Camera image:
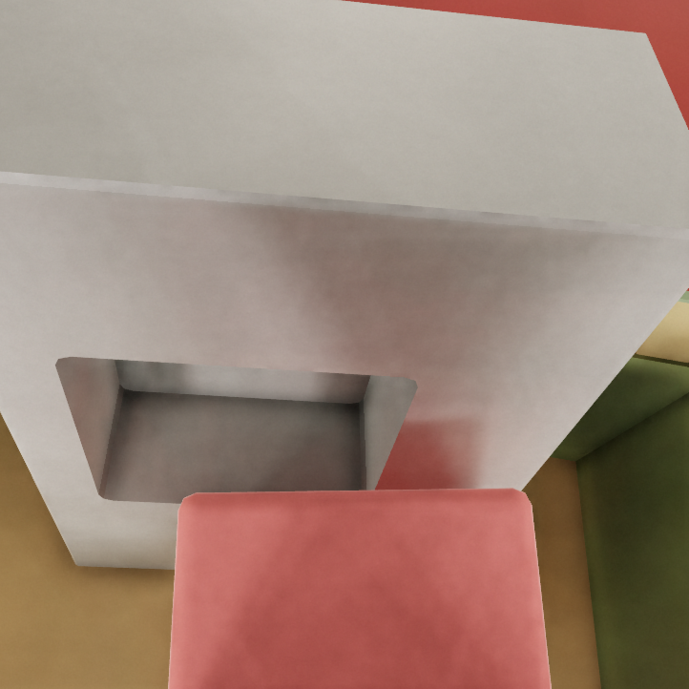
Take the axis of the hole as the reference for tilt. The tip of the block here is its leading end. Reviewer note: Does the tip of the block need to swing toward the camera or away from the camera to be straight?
The tip needs to swing 15.5° away from the camera.

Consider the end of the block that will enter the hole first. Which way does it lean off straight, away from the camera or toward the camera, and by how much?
Toward the camera, 15.5°

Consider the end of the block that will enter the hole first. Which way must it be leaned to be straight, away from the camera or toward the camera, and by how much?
Away from the camera, 15.5°

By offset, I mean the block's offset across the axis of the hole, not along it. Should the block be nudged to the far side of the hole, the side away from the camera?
No

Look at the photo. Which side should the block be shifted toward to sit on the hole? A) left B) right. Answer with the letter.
A

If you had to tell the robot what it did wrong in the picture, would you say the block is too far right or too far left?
I'd say it's too far right.

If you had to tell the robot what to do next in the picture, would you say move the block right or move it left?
I'd say move it left.
